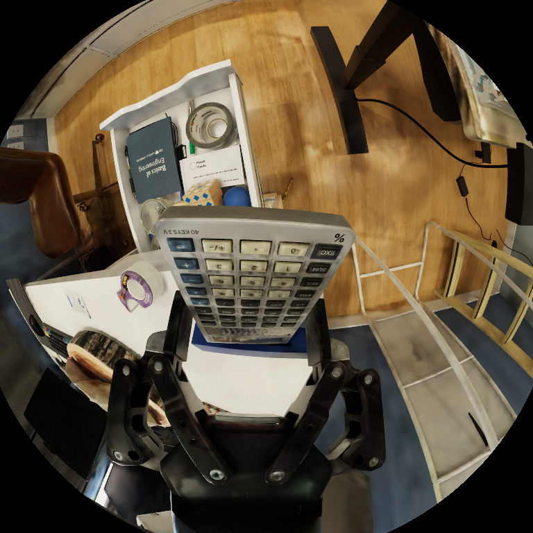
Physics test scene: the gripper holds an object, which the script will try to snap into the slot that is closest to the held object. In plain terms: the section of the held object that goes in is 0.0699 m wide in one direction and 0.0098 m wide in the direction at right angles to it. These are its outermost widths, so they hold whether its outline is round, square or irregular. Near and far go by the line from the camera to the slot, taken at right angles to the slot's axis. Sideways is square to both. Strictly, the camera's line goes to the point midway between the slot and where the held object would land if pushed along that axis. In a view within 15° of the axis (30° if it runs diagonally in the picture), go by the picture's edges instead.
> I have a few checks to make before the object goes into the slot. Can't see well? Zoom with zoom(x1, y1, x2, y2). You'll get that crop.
zoom(130, 170, 400, 440)
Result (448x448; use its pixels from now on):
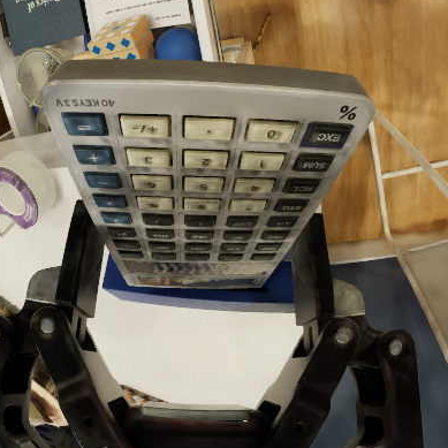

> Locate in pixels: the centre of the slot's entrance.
(204, 279)

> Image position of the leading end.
(194, 280)

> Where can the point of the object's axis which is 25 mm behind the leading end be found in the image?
(196, 265)

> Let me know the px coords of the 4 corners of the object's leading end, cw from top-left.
(129, 269), (259, 271), (261, 287), (128, 285)

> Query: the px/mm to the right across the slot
1.8

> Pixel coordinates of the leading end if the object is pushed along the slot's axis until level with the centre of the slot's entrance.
(196, 282)

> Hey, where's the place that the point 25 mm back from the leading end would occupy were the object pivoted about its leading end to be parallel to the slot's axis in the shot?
(187, 266)

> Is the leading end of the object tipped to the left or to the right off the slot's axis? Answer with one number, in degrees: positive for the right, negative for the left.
-9

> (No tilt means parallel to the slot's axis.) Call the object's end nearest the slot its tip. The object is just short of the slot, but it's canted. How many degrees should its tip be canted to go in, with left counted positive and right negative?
-9°

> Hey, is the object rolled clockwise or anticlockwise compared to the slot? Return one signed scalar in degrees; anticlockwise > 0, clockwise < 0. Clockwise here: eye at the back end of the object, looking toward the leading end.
6

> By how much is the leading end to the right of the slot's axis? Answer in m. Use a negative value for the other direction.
-0.0048

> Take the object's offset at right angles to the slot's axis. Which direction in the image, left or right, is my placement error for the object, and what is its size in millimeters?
Left, 4.8 mm

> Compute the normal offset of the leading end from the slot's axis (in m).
0.0049
